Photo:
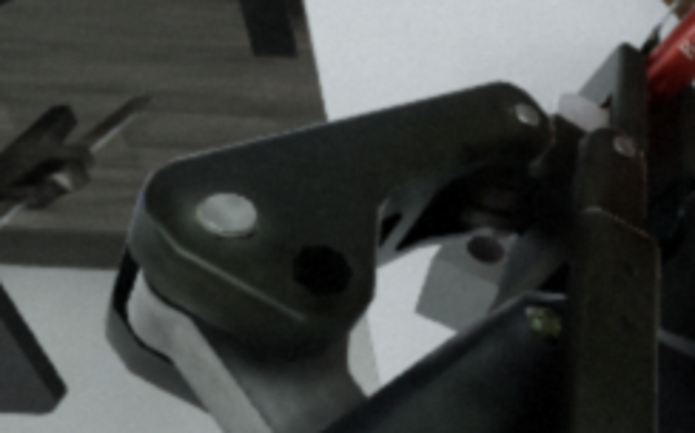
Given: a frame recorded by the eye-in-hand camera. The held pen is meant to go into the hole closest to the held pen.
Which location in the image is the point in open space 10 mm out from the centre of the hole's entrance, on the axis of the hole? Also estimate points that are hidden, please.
(495,225)

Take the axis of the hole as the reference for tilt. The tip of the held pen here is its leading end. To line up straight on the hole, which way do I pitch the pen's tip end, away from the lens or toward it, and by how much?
Toward the lens, 14°

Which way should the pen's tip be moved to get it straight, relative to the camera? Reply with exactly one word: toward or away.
toward

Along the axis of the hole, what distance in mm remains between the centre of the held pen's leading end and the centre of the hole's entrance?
3 mm

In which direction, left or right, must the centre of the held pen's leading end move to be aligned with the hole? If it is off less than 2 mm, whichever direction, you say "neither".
neither

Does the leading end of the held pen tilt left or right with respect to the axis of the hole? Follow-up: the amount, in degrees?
Left, 16°

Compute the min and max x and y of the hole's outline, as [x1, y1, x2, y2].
[466, 235, 504, 263]

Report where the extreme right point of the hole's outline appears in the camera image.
(504,256)

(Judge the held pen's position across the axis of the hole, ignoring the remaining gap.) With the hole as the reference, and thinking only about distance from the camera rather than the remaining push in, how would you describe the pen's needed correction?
Closer to the camera

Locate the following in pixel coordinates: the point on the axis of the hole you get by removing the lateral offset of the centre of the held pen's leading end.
(489,241)

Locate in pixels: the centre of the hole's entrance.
(486,249)

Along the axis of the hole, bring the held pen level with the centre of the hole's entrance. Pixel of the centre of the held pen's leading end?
(493,242)

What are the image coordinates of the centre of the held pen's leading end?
(496,234)

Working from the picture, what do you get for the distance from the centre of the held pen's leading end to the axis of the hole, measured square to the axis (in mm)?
4 mm
